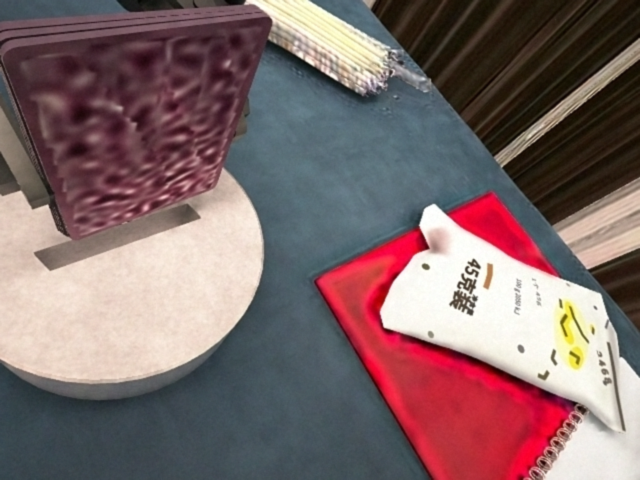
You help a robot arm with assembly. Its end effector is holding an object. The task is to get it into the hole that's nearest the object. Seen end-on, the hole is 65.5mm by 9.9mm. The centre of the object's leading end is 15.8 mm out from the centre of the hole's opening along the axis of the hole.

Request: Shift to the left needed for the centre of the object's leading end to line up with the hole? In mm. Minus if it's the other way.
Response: 6.2
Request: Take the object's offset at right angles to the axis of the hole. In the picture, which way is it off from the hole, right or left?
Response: right
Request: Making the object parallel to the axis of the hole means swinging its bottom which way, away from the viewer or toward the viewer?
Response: toward
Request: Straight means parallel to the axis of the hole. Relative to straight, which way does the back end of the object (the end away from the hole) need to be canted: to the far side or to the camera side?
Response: Far side
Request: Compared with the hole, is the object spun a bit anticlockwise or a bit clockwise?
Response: anticlockwise
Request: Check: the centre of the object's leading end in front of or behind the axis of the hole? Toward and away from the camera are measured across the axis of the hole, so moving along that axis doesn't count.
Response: behind
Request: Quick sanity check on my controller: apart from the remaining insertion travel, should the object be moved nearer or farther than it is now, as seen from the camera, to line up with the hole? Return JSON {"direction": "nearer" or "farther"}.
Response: {"direction": "nearer"}
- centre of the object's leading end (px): [143, 209]
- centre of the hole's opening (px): [126, 233]
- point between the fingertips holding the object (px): [146, 159]
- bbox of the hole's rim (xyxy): [33, 204, 201, 269]
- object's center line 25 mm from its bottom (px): [145, 178]
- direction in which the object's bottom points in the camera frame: [-0.41, 0.38, 0.83]
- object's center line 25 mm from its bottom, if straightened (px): [146, 172]
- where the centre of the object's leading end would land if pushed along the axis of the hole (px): [142, 228]
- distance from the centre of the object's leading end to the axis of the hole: 6.9 mm
